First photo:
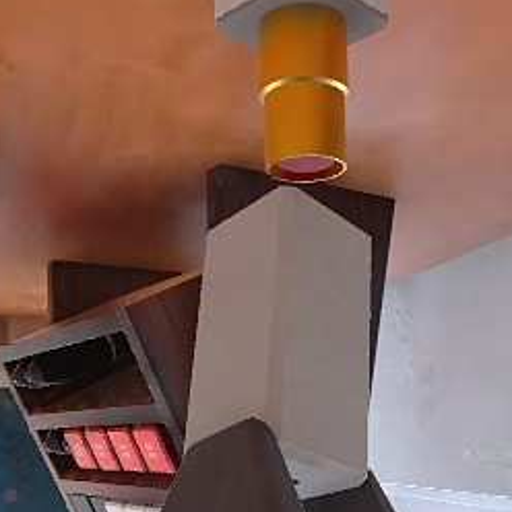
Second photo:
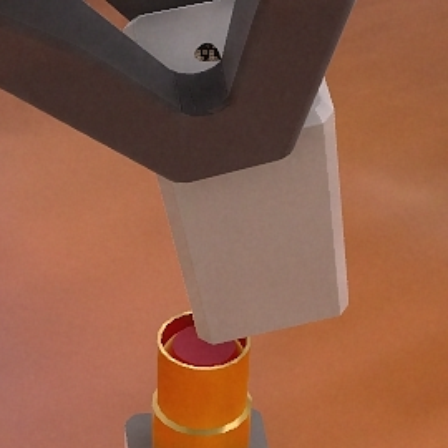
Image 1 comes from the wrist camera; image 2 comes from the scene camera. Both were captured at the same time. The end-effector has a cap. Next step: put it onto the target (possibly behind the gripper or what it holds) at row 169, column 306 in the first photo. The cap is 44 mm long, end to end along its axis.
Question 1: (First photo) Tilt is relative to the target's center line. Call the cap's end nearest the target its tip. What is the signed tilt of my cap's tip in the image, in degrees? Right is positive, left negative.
4°

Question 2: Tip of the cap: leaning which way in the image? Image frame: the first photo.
Right

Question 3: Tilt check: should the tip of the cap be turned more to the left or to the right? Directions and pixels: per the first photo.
left

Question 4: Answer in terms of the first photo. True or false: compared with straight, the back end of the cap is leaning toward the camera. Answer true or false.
true

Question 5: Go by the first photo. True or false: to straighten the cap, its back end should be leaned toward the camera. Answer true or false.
false

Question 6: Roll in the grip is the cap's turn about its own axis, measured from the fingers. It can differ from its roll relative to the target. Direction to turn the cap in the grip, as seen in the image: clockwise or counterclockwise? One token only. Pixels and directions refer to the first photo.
clockwise

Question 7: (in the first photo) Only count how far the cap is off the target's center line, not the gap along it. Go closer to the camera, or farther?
Closer.

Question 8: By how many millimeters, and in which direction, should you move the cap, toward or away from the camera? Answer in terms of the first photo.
8.9 mm toward the camera

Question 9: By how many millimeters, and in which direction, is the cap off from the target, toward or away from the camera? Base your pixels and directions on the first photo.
8.9 mm away from the camera

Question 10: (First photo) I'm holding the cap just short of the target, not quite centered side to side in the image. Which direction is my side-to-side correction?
Rightward.

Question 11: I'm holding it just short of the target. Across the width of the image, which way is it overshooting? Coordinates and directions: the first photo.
To the left.

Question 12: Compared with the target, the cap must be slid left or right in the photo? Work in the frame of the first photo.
Right
